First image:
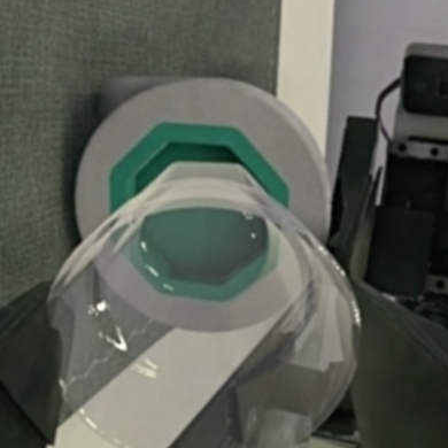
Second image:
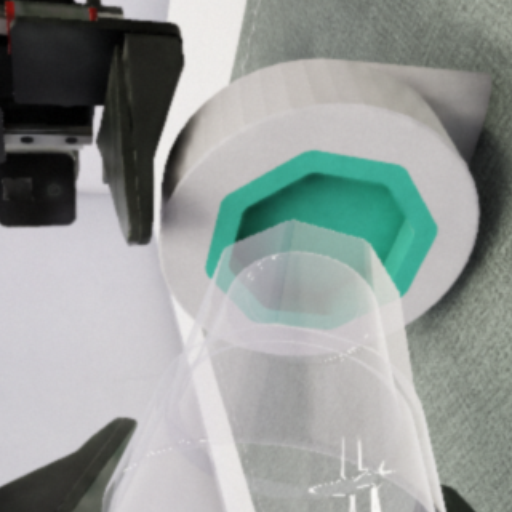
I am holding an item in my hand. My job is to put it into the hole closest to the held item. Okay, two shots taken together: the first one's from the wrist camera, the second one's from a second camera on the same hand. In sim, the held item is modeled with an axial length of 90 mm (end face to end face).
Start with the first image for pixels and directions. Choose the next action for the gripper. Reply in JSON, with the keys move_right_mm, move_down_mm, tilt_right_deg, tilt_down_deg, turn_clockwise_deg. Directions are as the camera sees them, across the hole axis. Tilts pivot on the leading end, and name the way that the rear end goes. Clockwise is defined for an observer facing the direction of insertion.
{"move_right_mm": -11.2, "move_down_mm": -0.1, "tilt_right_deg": -13, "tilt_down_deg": 0, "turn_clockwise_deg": 0}
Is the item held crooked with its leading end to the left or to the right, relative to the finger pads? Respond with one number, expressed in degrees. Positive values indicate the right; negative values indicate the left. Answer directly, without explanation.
0
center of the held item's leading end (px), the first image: x=204, y=236
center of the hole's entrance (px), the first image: x=194, y=215
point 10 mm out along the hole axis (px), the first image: x=189, y=222
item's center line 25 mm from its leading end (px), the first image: x=204, y=259
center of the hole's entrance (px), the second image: x=321, y=250
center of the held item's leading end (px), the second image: x=303, y=297
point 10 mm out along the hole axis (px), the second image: x=326, y=268
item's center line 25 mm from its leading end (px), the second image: x=297, y=349
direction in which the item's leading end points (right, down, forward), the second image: [0.10, -0.61, 0.79]
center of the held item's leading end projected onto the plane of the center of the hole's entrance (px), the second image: x=293, y=248
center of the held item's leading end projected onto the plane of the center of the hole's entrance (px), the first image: x=218, y=217
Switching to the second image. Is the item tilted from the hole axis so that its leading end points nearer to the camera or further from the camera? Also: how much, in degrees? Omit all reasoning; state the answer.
5° further
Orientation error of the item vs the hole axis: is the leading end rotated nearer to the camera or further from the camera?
further
